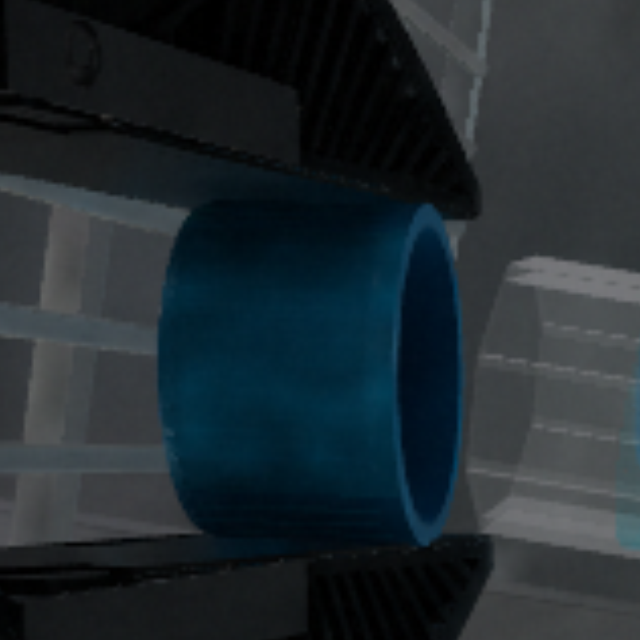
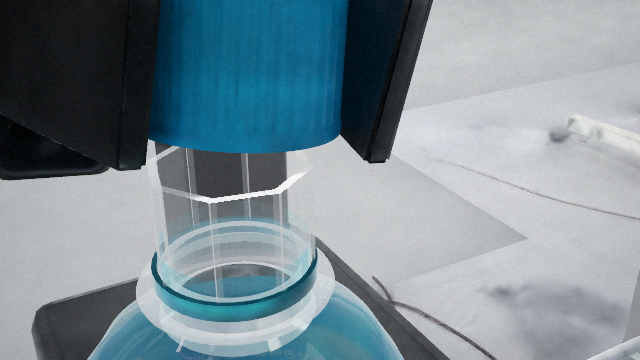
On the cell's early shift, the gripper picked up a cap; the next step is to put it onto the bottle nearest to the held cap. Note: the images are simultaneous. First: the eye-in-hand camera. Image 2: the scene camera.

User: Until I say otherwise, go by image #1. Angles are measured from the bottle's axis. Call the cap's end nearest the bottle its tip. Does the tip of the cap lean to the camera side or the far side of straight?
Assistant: It leans to the far side, by 4°.
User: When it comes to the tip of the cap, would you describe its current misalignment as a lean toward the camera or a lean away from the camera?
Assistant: Away
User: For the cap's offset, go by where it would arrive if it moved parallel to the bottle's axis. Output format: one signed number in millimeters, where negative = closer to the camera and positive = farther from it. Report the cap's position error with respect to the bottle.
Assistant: 3.1
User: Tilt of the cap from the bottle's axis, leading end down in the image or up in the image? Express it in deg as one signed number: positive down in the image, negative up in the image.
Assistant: -8
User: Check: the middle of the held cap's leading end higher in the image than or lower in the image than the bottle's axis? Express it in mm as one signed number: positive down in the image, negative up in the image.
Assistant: -0.2
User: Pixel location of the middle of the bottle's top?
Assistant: (507, 392)
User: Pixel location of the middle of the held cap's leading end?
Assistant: (432, 377)
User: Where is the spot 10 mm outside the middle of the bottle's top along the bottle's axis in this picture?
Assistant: (399, 374)
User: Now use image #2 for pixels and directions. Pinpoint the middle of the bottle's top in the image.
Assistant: (229, 163)
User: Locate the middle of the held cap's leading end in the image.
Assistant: (232, 122)
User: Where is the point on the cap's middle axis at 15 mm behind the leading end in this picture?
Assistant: (237, 16)
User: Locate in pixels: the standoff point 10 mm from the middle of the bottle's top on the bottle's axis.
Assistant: (225, 101)
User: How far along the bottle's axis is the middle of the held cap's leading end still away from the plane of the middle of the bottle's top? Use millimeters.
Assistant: 7.9 mm
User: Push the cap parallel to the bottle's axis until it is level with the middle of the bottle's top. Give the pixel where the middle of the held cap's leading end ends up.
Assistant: (235, 171)
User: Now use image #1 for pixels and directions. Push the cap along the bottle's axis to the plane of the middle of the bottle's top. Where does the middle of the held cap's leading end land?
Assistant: (516, 391)
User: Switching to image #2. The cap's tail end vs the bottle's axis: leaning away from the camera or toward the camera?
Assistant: away
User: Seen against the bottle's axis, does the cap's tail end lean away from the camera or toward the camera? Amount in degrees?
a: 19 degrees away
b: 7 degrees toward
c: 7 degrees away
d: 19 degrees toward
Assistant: c
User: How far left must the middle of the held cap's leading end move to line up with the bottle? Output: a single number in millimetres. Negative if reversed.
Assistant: 0.9
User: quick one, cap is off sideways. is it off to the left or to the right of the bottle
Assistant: to the right
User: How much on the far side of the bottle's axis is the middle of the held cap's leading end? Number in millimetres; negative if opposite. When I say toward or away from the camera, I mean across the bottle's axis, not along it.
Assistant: -3.0
